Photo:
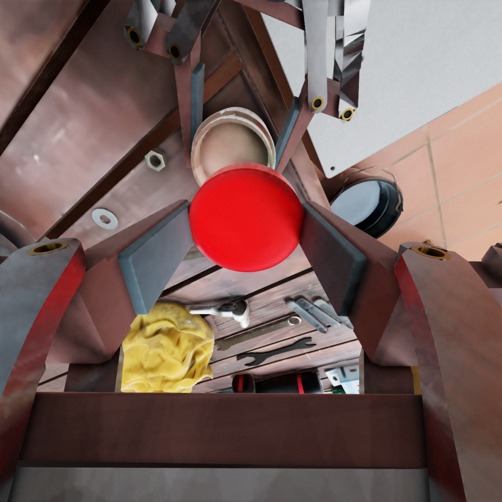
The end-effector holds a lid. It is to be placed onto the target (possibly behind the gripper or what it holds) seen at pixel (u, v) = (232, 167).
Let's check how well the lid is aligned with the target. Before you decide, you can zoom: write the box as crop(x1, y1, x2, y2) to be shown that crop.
crop(130, 60, 360, 290)
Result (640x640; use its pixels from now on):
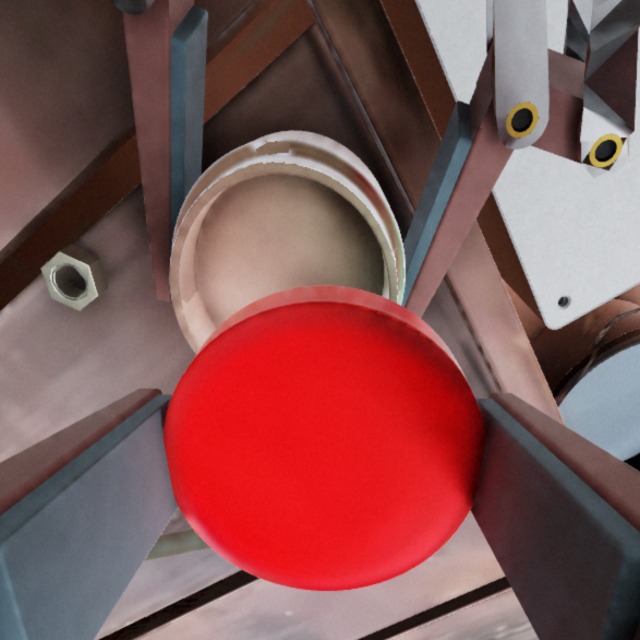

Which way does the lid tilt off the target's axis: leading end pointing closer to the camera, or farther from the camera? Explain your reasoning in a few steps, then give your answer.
If it were straight, the lid would be seen about 29° from end-on
It's seen about 26° from end-on
Its tail end leans 29 - 26 = 3° closer to the camera, so its leading end points farther from the camera
So: Farther

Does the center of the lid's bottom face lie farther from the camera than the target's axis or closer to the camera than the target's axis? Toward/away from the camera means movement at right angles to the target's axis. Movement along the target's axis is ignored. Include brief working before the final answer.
Leading end at (325, 440), target at (284, 298)
Gap along the axis ≈ 34.5 mm
Pushed straight on, it lands at (328, 371)
Its miss has a component of 64.4 px farther from the camera
Scale that way ≈ 4.3 px/mm
Offset = 64.4 / 4.3 = 15.0 mm
So: Farther

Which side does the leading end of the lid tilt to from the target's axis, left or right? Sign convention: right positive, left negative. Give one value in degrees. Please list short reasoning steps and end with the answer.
Leading end at (325, 440)
10 mm back along its center line: (324, 465)
If it were straight, that would be at (325, 467)
The difference has a component of 0.7 px left
At about 5.59 px/mm, that's 0.7 / 5.59 = 0.1 mm
Its tail end leans asin(0.1 / 10) = 1° that way, so its leading end points right
So: 1

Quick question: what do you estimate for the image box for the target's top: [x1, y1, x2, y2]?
[169, 162, 397, 404]

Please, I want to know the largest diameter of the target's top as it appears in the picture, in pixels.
245 px

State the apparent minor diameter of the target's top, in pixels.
224 px

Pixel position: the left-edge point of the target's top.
(168, 278)

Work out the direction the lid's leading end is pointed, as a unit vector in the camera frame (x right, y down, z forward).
[0.01, -0.58, 0.82]

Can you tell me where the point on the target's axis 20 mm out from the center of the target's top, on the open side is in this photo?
(276, 327)

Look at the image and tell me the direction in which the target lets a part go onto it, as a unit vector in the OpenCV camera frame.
[0.00, -0.62, 0.79]

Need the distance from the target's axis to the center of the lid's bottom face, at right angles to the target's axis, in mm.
19.3 mm
